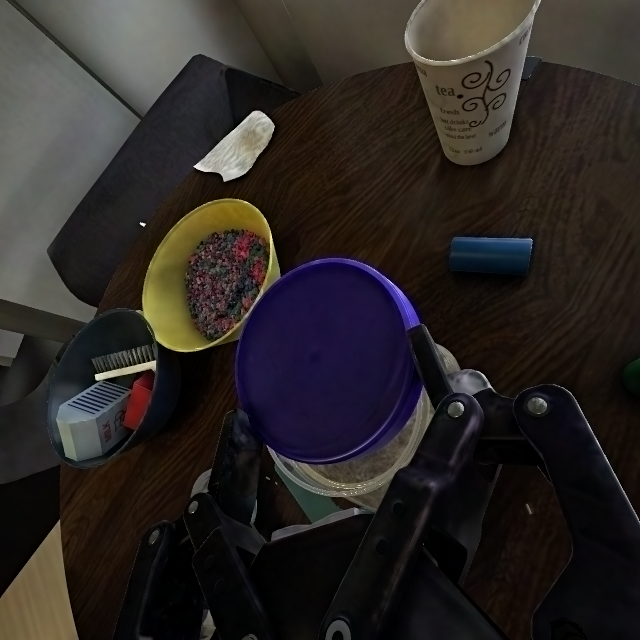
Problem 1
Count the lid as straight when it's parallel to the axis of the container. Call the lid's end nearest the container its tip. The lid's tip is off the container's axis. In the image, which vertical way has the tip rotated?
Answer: Up
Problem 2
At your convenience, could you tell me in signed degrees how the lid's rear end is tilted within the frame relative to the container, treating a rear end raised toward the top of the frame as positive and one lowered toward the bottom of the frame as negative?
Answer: -3.8°
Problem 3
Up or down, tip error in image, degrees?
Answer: Up 3.8°
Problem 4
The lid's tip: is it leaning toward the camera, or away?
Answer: toward
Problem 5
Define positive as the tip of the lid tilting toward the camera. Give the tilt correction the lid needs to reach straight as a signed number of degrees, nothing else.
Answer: -3.7
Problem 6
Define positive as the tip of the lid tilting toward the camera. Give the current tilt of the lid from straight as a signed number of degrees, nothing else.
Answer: 3.7
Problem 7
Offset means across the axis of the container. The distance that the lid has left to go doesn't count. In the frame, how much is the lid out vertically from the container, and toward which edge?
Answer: 18 mm, toward the top edge
